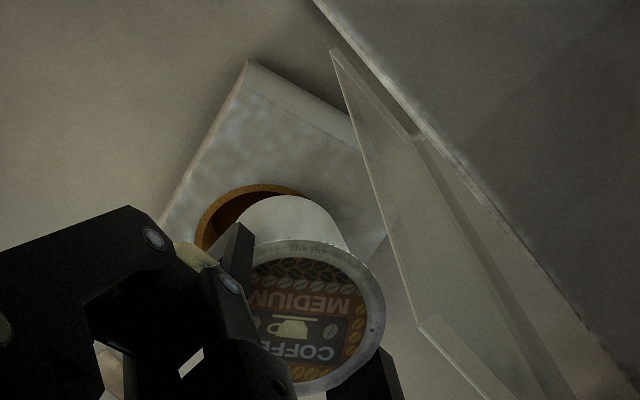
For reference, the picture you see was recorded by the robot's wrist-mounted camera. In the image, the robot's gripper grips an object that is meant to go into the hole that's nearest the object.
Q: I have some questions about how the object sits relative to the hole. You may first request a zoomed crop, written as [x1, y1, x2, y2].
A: [150, 110, 410, 370]
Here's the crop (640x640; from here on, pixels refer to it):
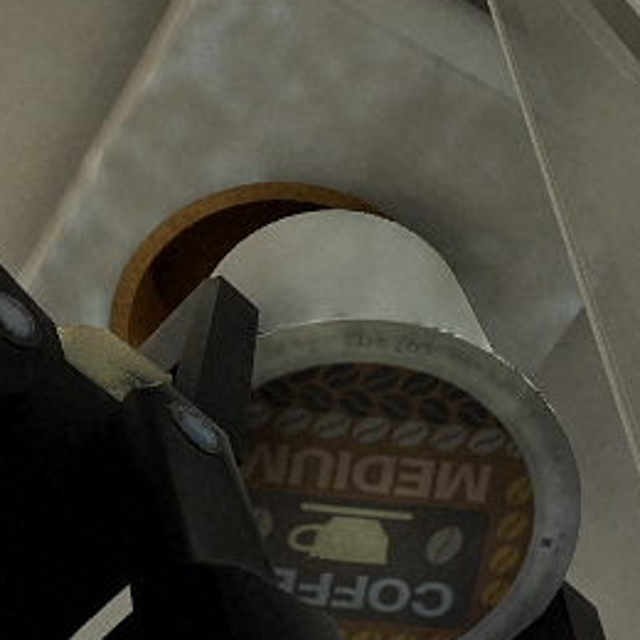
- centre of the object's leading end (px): (331, 331)
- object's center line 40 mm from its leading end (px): (350, 500)
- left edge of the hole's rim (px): (127, 334)
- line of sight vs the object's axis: 28°
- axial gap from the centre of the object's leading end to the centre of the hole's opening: 9.1 mm
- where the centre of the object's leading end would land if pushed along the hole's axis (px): (331, 301)
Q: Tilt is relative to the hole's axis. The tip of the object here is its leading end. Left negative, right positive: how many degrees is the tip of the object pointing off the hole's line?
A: -3°
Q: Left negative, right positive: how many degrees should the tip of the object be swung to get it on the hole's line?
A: 3°
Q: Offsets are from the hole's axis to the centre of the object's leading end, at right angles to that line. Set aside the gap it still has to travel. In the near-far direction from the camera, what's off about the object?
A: It's too near the camera.
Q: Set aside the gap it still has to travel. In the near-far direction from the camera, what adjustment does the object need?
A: Move it farther from the camera.
